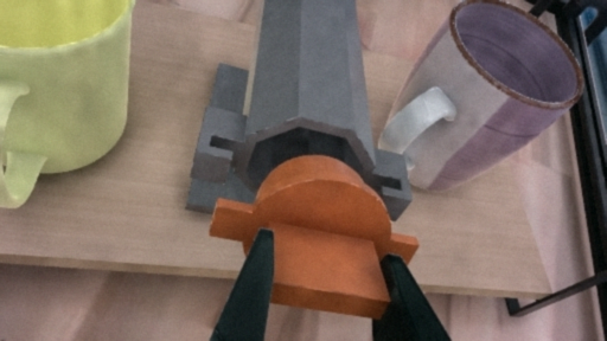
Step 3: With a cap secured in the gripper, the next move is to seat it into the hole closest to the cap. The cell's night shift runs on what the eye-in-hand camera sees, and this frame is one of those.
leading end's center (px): (310, 198)
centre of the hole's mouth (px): (304, 170)
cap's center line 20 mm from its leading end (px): (317, 236)
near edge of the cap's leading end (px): (310, 153)
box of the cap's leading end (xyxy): [258, 153, 362, 238]
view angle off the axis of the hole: 48°
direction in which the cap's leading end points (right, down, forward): [-0.08, -0.55, 0.83]
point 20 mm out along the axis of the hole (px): (303, 214)
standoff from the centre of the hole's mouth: 12.6 mm
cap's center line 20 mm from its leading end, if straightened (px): (310, 247)
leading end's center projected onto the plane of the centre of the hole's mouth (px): (310, 171)
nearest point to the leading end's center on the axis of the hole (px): (303, 197)
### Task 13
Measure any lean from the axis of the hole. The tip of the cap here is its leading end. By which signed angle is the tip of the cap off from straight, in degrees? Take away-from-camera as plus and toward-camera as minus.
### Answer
+14°
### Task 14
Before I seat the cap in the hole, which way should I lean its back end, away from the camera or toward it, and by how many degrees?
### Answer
Away from the camera, by 14 degrees.
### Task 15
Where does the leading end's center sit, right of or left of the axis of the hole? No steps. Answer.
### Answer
right
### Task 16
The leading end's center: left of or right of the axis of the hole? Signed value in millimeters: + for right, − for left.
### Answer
2.5
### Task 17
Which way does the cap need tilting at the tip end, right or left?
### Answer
Right
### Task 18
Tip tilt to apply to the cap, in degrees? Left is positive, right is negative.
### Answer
-5°
